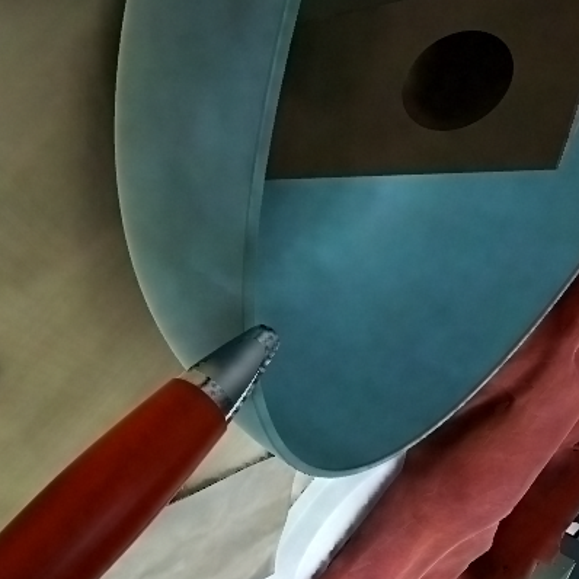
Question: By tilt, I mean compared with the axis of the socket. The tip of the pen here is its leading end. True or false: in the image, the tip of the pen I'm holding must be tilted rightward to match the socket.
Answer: False
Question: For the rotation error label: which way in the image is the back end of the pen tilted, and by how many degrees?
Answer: Left, 10°
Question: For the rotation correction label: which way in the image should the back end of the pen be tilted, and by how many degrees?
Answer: Right, 10°
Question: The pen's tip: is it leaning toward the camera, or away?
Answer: toward
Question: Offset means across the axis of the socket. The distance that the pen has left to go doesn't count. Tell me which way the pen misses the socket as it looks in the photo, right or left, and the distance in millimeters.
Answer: Left, 3 millimeters
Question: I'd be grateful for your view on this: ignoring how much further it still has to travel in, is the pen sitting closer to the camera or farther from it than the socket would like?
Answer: farther
